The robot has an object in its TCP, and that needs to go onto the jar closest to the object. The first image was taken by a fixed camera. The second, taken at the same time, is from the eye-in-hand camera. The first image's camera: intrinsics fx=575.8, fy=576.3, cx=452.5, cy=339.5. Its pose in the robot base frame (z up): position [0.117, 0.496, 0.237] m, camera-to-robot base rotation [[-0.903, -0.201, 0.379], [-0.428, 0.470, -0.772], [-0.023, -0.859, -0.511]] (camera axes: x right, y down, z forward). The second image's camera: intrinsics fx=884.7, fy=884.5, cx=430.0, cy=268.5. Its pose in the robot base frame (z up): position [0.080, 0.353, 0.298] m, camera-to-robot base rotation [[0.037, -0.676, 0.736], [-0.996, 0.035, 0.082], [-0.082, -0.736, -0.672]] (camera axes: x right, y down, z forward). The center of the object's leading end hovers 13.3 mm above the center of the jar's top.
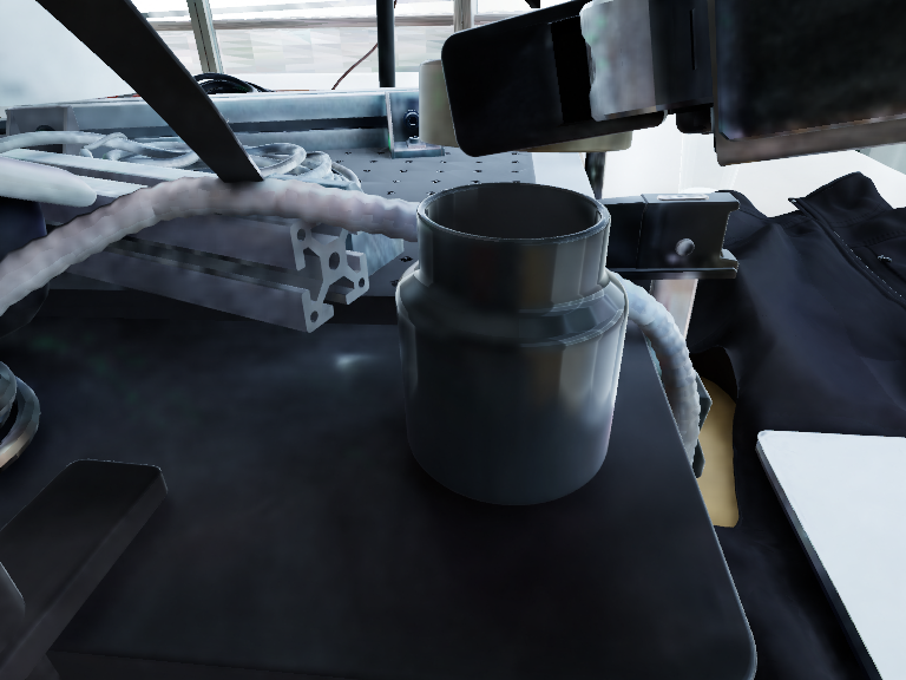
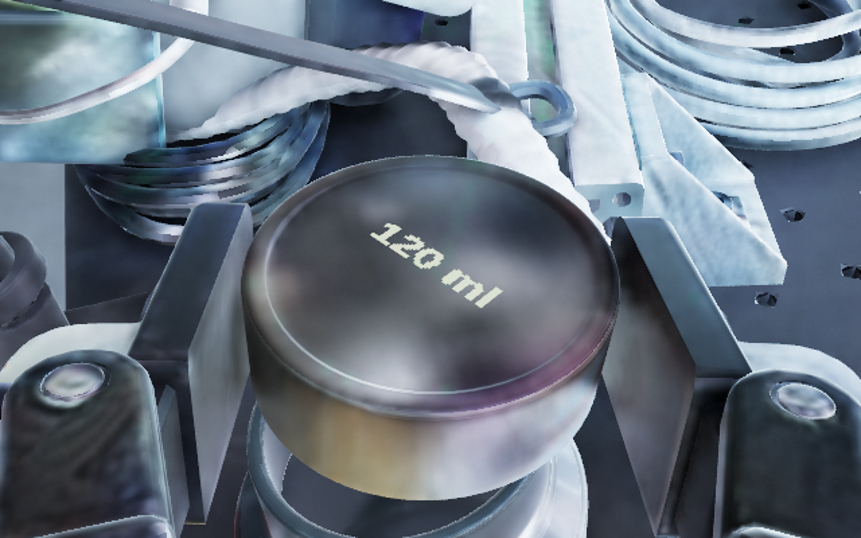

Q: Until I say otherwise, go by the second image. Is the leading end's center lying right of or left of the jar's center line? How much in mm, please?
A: right, 5.5 mm

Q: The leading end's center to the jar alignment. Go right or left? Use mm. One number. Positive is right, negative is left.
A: -5.5

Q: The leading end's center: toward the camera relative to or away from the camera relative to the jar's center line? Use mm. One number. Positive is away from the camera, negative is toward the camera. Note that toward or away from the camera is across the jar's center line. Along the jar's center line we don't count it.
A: -1.1

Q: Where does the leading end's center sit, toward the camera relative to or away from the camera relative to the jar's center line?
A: toward

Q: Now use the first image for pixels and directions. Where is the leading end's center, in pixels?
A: [522, 143]

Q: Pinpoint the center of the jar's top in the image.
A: [511, 206]

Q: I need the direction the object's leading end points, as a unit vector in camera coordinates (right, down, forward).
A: [-0.02, 0.92, 0.39]

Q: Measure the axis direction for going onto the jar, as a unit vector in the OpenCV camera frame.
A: [0.02, 0.86, 0.51]

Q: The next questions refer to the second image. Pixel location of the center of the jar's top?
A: [396, 410]

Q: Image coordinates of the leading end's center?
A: [426, 351]

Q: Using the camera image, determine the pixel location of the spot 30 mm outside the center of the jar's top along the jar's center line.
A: [371, 263]

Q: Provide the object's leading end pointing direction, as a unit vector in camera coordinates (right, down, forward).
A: [-0.06, 0.75, 0.66]

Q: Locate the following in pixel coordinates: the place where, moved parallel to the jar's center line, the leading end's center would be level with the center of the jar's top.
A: [434, 410]

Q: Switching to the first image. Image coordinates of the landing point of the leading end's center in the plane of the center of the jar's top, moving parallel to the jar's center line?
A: [520, 199]
